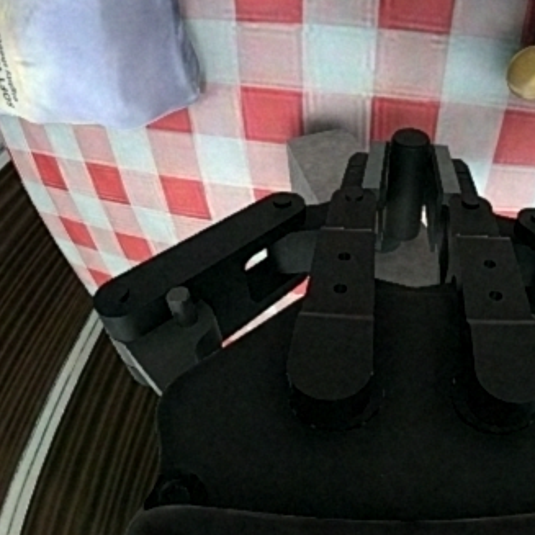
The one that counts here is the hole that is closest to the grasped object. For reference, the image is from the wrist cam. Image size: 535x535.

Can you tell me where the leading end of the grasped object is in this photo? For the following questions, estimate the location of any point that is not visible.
(401, 228)
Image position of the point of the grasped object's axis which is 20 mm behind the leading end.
(406, 189)
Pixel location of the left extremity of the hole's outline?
(364, 237)
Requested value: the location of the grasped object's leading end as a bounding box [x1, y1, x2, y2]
[383, 216, 420, 241]
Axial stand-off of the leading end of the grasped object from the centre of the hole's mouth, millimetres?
11.2 mm
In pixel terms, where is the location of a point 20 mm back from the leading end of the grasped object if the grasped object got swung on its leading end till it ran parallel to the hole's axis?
(405, 189)
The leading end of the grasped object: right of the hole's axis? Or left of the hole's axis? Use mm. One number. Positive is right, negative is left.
7.6
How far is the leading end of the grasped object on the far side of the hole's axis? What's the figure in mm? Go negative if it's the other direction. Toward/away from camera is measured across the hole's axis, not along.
-3.9
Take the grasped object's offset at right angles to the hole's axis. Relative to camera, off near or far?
Near
